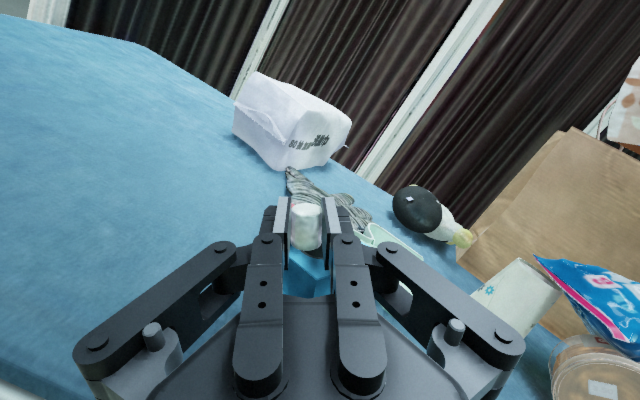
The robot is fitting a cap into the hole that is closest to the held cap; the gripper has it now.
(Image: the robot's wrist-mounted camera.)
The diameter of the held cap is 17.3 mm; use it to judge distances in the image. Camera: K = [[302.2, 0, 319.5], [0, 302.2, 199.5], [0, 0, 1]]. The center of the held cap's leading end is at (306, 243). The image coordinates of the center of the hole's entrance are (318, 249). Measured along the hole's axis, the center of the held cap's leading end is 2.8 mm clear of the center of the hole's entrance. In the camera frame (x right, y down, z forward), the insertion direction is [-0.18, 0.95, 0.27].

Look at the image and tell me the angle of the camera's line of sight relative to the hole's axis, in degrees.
65°
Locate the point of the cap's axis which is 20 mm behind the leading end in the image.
(306, 211)
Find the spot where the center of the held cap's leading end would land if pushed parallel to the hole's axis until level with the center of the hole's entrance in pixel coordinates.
(305, 248)
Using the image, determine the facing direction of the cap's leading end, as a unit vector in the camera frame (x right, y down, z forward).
[-0.04, 0.93, 0.36]
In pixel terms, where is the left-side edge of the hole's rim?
(302, 246)
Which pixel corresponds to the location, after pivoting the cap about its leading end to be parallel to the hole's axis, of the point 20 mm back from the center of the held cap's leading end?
(312, 210)
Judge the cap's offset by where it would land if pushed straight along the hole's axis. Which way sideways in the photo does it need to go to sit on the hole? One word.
right
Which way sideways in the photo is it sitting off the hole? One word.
left
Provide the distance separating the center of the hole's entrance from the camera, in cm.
17.6 cm
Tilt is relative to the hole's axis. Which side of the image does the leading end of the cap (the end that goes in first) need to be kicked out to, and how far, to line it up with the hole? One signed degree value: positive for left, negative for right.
8°
